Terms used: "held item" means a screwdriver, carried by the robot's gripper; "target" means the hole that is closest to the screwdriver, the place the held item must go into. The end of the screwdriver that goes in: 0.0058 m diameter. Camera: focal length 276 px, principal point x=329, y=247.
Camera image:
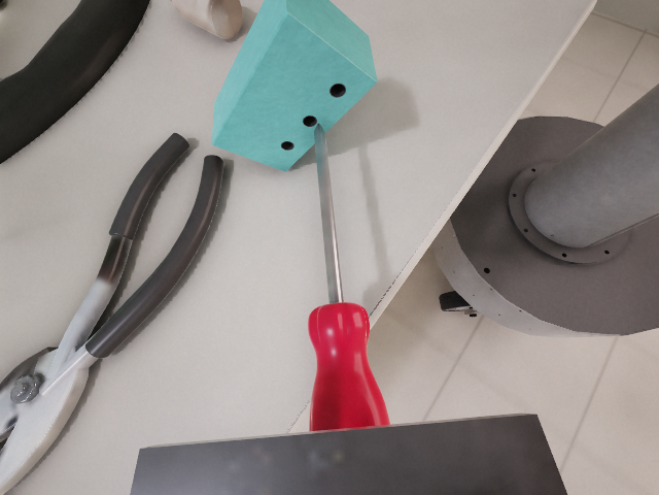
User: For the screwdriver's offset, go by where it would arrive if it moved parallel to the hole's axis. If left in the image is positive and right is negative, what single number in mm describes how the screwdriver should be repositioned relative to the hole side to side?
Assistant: +4.4 mm
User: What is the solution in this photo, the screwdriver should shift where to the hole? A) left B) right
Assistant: A
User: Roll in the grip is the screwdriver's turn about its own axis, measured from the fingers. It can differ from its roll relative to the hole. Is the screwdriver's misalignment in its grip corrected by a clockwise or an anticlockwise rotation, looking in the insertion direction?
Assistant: Clockwise
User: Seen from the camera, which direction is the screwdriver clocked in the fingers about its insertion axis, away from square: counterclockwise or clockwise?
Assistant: counterclockwise
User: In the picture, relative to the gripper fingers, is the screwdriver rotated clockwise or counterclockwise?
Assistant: It's rotated counterclockwise.
